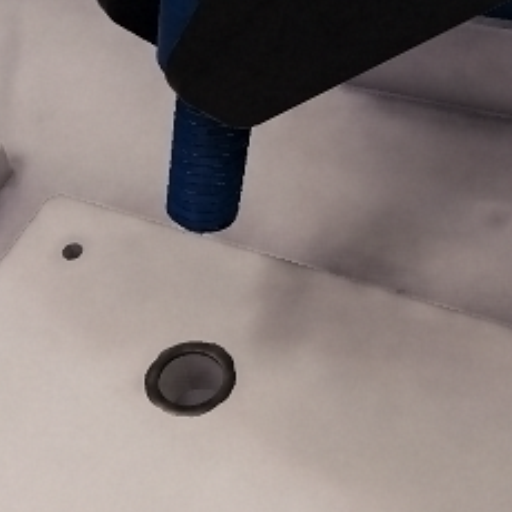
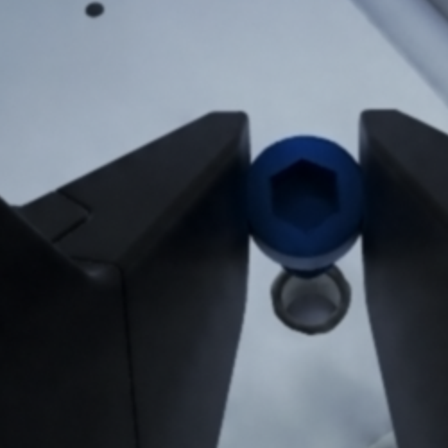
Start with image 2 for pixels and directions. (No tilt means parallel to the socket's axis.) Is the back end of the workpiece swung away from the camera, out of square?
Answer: No

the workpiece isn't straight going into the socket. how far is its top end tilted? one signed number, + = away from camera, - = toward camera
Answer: -15°

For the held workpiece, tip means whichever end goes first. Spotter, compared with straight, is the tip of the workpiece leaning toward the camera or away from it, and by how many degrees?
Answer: Away from the camera, 15°

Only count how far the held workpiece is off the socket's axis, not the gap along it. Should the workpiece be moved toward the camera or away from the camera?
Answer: away from the camera
